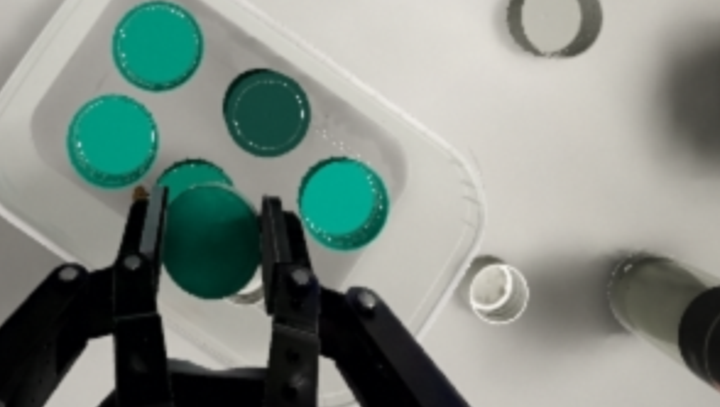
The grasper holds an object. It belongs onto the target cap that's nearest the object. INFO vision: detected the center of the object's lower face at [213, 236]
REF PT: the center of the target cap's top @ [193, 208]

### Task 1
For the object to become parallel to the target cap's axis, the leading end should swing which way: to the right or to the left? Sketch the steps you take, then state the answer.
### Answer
Leading end at [213, 236]
10 mm back along its center line: [209, 241]
If it were straight, that would be at [215, 247]
The difference has a component of 4.9 px to the left
At about 2.61 px/mm, that's 4.9 / 2.61 = 1.9 mm
Its tail end leans asin(1.9 / 10) = 11° that way, so its leading end points to the right
Answer: left
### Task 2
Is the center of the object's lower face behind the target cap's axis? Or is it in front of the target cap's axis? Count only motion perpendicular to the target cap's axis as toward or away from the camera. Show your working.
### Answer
Leading end at [213, 236], target cap at [193, 208]
Gap along the axis ≈ 22.3 mm
Pushed straight on, it lands at [209, 214]
Its miss has a component of 8.7 px away from the viewer
Scale that way ≈ 2.23 px/mm
Offset = 8.7 / 2.23 = 3.9 mm
Answer: behind
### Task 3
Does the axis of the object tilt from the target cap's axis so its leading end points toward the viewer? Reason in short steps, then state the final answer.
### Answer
Leading end at [213, 236]
10 mm back along its center line: [209, 241]
If it were straight, that would be at [215, 247]
The difference has a component of 6.7 px toward the viewer
At about 2.61 px/mm, that's 6.7 / 2.61 = 2.6 mm
Its tail end leans asin(2.6 / 10) = 15° that way, so its leading end points away from the viewer
Answer: no
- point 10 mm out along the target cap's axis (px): [194, 216]
